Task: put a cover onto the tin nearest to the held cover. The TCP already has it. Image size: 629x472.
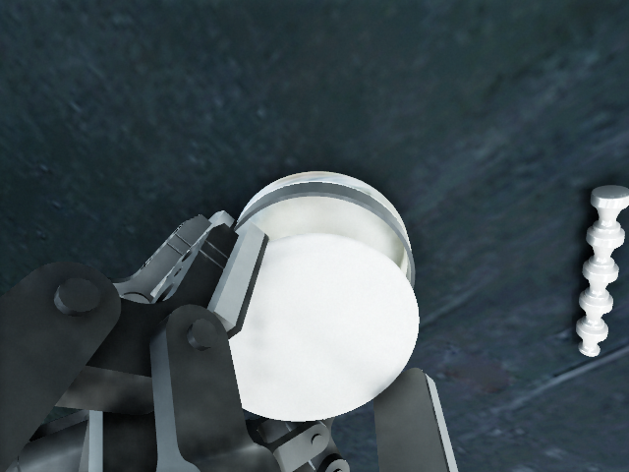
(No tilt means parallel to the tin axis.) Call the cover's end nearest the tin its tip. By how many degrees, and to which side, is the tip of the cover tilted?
10° to the left

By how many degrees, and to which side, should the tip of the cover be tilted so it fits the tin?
10° to the right

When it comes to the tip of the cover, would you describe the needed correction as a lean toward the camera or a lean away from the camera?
Toward

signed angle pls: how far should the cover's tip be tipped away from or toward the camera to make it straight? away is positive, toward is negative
-10°

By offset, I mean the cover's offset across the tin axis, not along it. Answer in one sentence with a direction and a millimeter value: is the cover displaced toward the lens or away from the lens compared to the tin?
It is displaced 5.2 mm away from the lens.

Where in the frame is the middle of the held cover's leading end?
[310, 334]

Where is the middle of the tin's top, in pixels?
[317, 280]

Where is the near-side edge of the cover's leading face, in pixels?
[318, 231]

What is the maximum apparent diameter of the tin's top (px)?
192

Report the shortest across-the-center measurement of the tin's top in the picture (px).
154

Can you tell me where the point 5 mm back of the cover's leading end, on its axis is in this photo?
[312, 344]

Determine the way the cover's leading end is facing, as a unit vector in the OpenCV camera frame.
[-0.12, -0.37, 0.92]

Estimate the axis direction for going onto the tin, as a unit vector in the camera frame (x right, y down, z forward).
[0.08, -0.51, 0.86]

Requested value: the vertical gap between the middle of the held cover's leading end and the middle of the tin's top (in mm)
22.4
